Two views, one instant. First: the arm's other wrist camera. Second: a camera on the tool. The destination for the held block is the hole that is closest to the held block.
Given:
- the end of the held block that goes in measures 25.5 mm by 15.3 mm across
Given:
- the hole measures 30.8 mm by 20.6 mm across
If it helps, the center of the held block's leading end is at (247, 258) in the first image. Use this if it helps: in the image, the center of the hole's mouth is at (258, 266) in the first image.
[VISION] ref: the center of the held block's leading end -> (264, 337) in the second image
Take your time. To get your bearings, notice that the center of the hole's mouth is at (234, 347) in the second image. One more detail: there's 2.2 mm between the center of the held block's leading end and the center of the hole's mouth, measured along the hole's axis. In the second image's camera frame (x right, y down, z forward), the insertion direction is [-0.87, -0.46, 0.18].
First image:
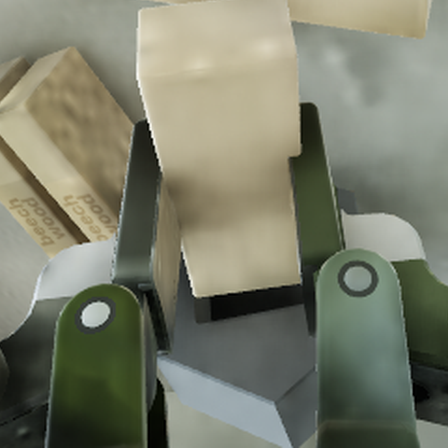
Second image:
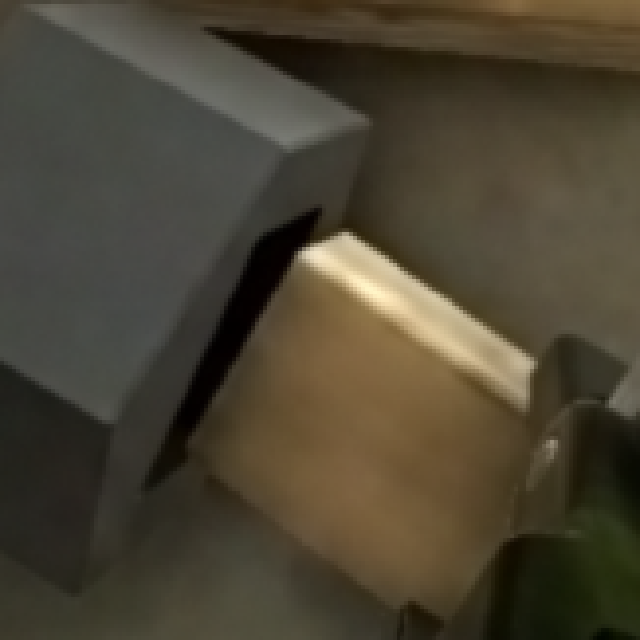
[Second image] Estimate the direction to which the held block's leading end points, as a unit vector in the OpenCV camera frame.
[-0.83, -0.53, 0.18]
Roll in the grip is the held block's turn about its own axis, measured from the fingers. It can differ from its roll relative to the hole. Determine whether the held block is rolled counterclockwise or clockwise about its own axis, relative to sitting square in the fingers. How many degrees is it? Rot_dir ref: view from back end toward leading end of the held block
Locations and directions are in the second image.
1.5° counterclockwise
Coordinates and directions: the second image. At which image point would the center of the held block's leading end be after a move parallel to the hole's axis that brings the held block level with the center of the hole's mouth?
(246, 327)
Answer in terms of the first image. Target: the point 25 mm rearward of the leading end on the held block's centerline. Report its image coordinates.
(235, 200)
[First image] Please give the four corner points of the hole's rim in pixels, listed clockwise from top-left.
(190, 238), (317, 213), (333, 298), (194, 325)
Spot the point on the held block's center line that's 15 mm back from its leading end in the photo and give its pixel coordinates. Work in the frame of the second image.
(383, 418)
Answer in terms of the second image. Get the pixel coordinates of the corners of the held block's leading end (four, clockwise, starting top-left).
(298, 247), (344, 227), (234, 416), (178, 453)
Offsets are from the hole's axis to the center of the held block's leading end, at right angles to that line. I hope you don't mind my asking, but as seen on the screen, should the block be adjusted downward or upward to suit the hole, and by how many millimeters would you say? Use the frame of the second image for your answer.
Downward, 2 mm
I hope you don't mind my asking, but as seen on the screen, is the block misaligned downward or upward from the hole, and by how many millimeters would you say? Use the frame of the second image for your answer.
Upward, 2 mm
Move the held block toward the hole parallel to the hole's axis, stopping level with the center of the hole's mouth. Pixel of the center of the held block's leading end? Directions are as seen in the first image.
(248, 263)
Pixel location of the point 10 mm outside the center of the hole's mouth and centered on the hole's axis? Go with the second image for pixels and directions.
(316, 394)
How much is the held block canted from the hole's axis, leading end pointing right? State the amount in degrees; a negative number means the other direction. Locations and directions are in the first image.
-4.0
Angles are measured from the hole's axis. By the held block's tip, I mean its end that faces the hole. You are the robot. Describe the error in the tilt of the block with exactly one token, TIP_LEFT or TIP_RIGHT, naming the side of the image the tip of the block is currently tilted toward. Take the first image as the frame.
TIP_LEFT
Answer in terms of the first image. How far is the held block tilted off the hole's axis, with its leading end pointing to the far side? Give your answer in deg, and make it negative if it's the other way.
+2.1
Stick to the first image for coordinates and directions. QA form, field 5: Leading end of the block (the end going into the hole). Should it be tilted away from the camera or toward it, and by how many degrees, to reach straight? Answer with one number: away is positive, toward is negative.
-2.1°
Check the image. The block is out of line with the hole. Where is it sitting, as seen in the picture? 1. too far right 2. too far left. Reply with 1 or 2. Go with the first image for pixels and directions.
2
